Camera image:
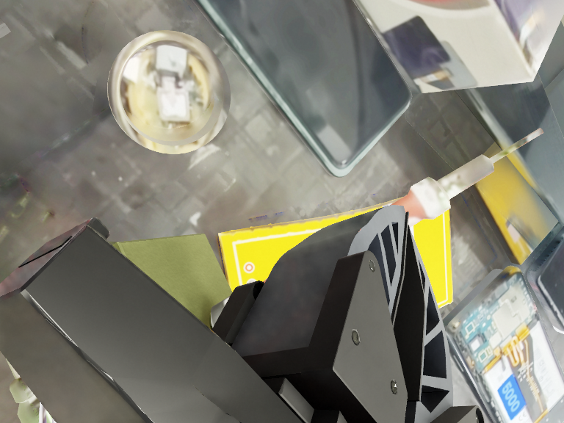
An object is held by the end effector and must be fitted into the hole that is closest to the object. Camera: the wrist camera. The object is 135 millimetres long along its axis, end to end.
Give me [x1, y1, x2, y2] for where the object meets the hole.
[150, 290, 250, 390]
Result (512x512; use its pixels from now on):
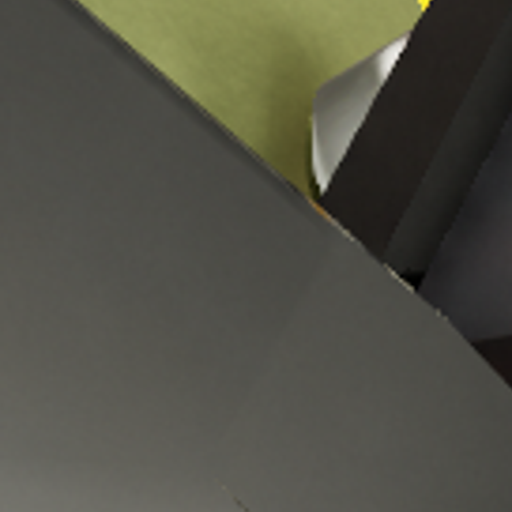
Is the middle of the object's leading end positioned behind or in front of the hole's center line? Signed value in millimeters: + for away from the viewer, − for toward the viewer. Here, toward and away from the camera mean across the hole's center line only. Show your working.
Leading end at (344, 189), hole at (372, 194)
Gap along the axis ≈ 2.1 mm
Pushed straight in, it lands at (323, 200)
Its miss has a component of 47.7 px toward the viewer
Scale that way ≈ 7.49 px/mm
Offset = 47.7 / 7.49 = 6.4 mm
Answer: -6.4
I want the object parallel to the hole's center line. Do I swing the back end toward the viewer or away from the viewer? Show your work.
Leading end at (344, 189)
10 mm back along its center line: (455, 123)
If it were straight, that would be at (448, 135)
The difference has a component of 13.3 px away from the viewer
At about 7.08 px/mm, that's 13.3 / 7.08 = 1.9 mm
Its back end leans asin(1.9 / 10) = 11° that way, so its leading end points toward the viewer
Answer: Toward
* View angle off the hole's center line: 57 deg
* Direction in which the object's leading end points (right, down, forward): [-0.84, 0.53, 0.14]
